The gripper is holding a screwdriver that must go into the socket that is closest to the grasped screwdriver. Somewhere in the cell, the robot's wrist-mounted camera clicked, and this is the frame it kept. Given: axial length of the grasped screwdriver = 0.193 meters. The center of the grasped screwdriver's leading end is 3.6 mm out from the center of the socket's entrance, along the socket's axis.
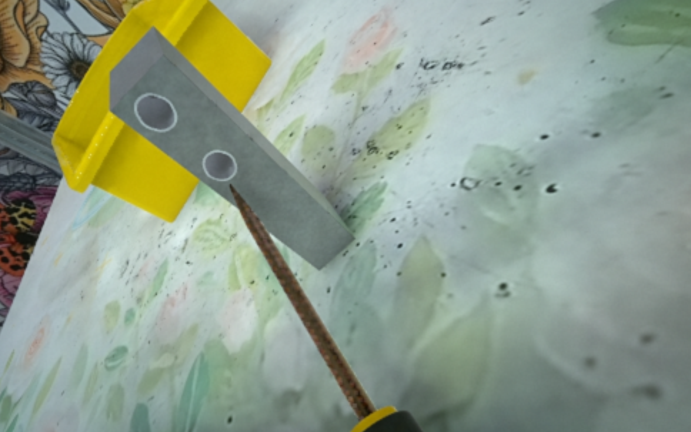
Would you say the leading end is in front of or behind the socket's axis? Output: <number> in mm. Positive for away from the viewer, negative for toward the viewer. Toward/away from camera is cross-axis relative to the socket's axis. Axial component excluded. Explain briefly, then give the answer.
Leading end at (233, 188), socket at (220, 166)
Gap along the axis ≈ 3.6 mm
Pushed straight in, it lands at (231, 184)
Its miss has a component of 20.9 px away from the viewer
Scale that way ≈ 2.54 px/mm
Offset = 20.9 / 2.54 = 8.2 mm
Final answer: 8.2
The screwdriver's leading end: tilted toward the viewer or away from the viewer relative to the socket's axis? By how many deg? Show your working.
Leading end at (233, 188)
50 mm back along its center line: (290, 284)
If it were straight, that would be at (268, 270)
The difference has a component of 24.0 px away from the viewer
At about 2.49 px/mm, that's 24.0 / 2.49 = 9.6 mm
Its back end leans asin(9.6 / 50) = 11° that way, so its leading end points toward the viewer
Final answer: 11° toward
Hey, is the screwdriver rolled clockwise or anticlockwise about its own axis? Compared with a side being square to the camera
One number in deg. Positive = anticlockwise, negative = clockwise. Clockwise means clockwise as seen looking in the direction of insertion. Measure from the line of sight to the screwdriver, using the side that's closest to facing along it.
4
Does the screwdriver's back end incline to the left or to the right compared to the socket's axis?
right
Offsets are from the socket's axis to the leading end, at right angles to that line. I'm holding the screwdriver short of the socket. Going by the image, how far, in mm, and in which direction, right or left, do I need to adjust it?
1.0 mm, left
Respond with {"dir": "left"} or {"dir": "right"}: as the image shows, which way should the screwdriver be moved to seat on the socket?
{"dir": "left"}
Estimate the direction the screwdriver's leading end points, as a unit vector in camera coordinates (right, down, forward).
[-0.51, -0.69, 0.51]
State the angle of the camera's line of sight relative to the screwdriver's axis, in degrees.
41
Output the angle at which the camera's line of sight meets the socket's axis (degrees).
26
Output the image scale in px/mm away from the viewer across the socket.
2.6
